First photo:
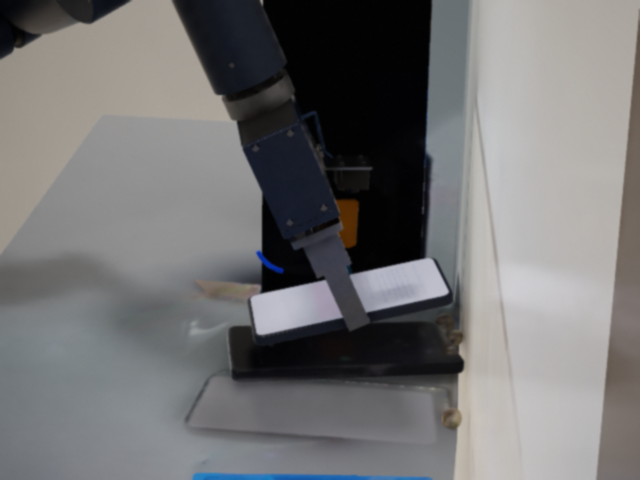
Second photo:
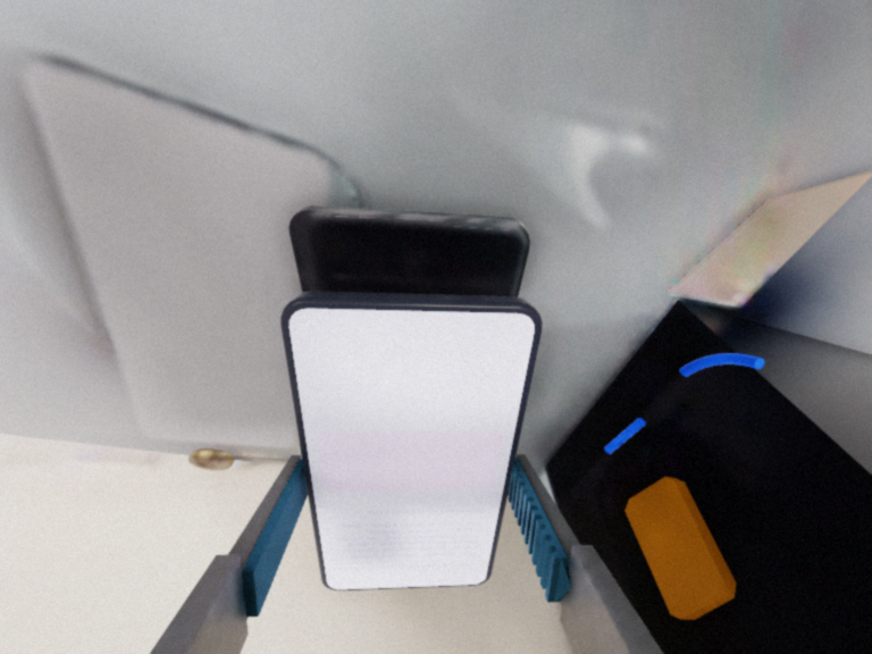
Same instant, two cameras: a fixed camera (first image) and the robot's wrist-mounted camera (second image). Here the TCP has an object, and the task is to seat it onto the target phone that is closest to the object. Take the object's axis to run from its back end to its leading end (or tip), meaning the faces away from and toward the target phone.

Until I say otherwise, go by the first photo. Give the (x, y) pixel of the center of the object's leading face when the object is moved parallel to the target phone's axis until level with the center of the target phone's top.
(348, 343)
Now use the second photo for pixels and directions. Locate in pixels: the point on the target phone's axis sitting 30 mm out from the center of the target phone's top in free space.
(410, 453)
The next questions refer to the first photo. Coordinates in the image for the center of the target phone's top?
(342, 343)
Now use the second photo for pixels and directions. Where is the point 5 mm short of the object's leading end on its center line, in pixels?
(410, 475)
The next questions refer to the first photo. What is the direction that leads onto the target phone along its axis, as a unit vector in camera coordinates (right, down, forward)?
[-0.02, 0.94, 0.35]
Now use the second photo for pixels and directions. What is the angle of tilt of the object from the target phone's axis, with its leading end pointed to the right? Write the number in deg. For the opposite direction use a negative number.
0
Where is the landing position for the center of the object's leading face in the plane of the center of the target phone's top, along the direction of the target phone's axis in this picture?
(411, 403)
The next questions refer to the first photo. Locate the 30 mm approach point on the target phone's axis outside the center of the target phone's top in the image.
(343, 308)
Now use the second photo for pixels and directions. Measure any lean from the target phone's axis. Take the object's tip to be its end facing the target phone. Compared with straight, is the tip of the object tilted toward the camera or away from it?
The tip is tilted 12° away from the camera.
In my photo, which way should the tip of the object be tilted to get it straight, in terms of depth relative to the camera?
Toward the camera
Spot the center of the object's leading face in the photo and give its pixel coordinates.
(410, 465)
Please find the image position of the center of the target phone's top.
(411, 397)
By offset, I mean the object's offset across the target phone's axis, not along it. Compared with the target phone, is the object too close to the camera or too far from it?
Too far
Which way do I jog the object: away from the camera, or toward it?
toward
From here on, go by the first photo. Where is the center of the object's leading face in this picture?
(349, 304)
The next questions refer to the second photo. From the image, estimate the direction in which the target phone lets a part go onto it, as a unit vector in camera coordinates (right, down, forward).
[-0.05, -0.61, 0.79]
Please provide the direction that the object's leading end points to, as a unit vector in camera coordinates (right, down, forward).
[-0.06, -0.44, 0.90]
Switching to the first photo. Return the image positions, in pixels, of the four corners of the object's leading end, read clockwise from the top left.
(247, 304), (436, 264), (456, 304), (255, 348)
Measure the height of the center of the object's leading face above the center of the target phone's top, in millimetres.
32.5 mm
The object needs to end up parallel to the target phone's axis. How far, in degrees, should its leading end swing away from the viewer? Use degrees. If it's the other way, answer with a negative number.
-2
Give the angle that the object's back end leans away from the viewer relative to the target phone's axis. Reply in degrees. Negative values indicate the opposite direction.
-2
